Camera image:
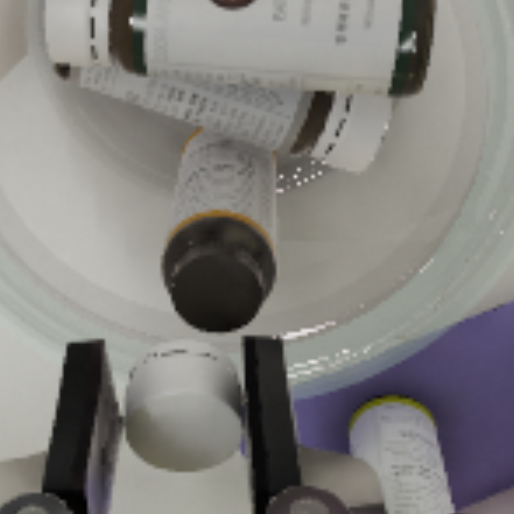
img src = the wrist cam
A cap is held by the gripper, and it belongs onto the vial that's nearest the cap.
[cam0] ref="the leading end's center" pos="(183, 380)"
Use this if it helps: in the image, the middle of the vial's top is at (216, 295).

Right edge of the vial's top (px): (262, 300)
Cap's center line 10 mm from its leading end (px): (184, 419)
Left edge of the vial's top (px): (170, 289)
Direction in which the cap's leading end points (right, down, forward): [0.03, -0.59, 0.81]
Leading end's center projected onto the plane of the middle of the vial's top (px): (190, 331)

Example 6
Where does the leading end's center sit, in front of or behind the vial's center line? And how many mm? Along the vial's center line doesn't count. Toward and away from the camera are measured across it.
9 mm behind

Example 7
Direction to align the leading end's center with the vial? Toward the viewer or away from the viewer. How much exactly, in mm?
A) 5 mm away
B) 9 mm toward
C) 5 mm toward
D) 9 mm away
B

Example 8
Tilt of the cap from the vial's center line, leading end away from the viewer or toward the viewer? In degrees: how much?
9° toward

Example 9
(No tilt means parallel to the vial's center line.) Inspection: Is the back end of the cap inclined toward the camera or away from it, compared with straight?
The back end is inclined 9° away from the camera.
